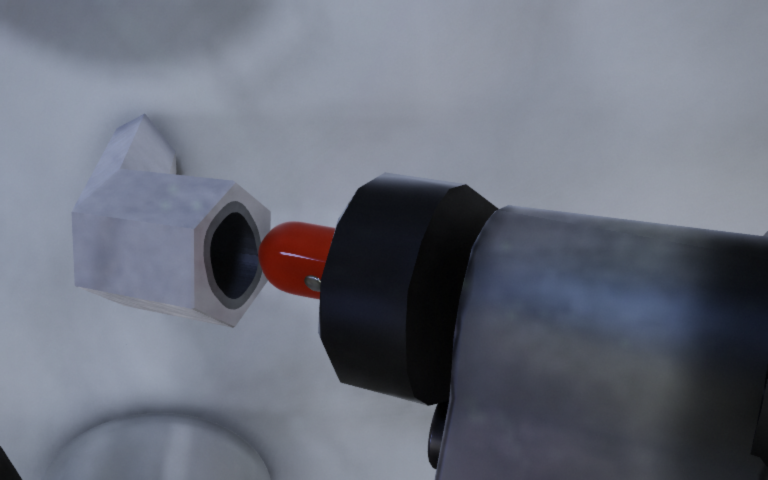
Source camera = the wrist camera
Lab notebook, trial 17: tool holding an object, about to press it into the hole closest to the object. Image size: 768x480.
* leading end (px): (263, 252)
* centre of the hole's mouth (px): (235, 256)
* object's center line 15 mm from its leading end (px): (320, 262)
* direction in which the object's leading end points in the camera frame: [-0.92, -0.14, 0.37]
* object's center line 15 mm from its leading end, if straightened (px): (320, 261)
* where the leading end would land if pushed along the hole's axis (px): (244, 250)
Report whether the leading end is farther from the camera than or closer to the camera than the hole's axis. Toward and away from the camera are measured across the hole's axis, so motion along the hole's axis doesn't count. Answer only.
farther
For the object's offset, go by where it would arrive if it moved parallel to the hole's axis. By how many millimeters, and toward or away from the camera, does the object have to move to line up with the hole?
3.4 mm toward the camera.
